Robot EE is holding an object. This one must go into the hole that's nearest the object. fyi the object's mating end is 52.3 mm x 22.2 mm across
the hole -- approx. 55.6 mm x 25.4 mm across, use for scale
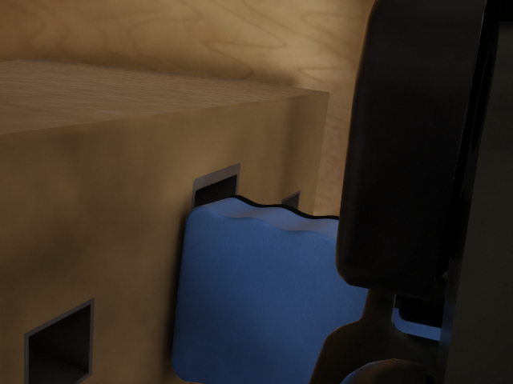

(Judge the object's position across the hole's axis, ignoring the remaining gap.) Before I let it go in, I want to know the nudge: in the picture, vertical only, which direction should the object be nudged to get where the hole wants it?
Up
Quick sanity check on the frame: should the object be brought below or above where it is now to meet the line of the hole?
Above
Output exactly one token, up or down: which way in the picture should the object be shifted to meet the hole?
up
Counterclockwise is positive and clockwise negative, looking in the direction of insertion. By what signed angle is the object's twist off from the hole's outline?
-5°
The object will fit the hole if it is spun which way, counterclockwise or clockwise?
counterclockwise
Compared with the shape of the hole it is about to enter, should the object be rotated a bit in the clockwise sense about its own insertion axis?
No
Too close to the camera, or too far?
Too close.
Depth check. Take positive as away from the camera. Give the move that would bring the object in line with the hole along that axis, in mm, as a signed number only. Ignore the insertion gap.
+10.6
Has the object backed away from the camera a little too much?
No
